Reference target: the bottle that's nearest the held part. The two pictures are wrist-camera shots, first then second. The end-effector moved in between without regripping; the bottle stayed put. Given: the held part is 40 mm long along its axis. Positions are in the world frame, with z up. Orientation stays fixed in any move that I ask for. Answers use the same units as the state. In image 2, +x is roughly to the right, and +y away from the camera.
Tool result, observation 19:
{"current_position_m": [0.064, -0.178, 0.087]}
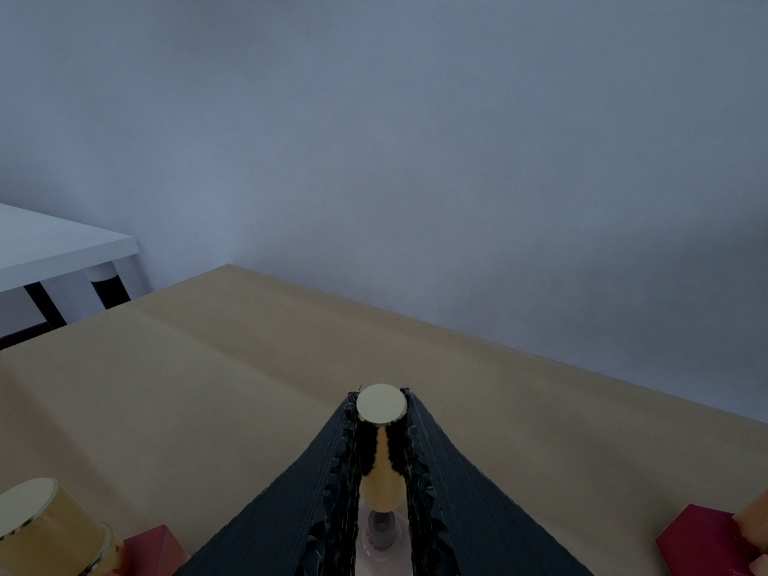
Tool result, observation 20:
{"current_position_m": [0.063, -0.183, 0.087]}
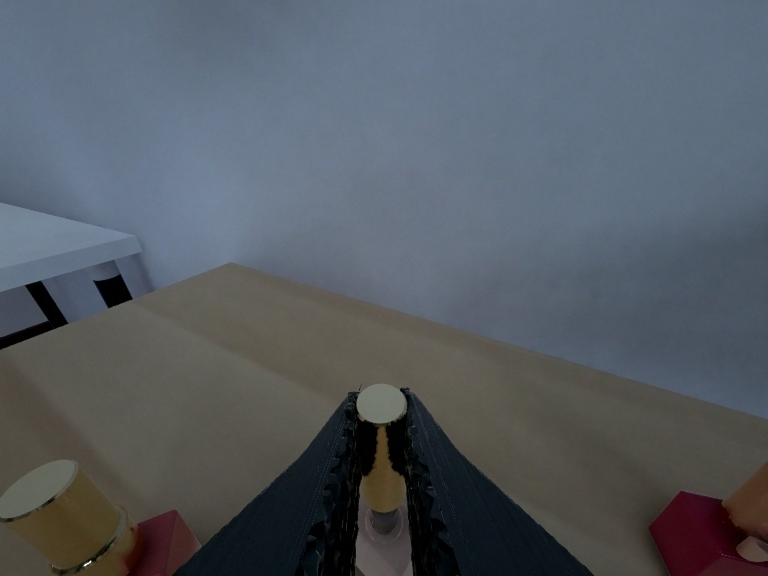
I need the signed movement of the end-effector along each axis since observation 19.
[-0.001, -0.005, 0.000]

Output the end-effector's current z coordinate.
0.087

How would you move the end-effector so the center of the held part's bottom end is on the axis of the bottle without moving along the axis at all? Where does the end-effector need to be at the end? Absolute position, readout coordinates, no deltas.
[0.063, -0.181, 0.087]

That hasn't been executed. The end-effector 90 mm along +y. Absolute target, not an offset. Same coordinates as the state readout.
[0.063, -0.093, 0.087]
